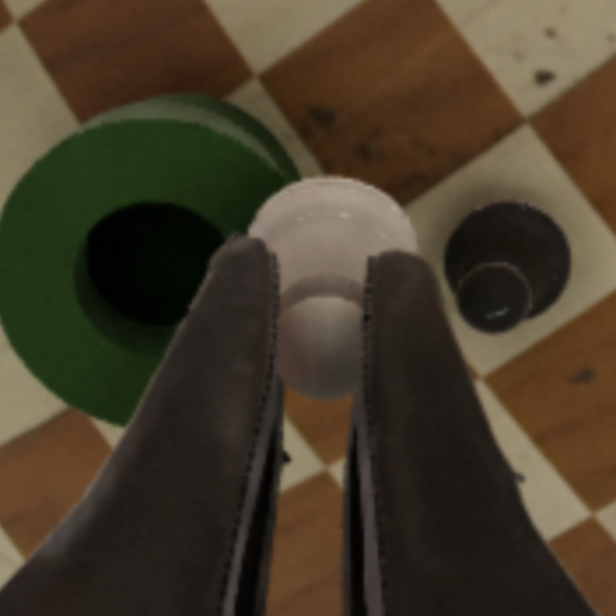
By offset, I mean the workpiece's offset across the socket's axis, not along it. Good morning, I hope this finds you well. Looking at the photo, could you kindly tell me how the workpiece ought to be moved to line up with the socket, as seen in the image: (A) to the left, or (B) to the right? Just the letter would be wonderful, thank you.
A
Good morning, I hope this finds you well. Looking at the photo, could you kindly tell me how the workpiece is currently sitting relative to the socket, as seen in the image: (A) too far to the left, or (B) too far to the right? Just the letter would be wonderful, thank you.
B
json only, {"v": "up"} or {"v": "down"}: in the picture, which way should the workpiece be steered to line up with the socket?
{"v": "down"}
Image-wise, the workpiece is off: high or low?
High
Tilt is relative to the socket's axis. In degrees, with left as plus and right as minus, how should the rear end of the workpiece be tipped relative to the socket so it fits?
-7°
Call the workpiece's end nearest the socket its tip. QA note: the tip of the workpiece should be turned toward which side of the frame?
Left
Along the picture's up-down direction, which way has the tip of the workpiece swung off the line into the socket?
Upward
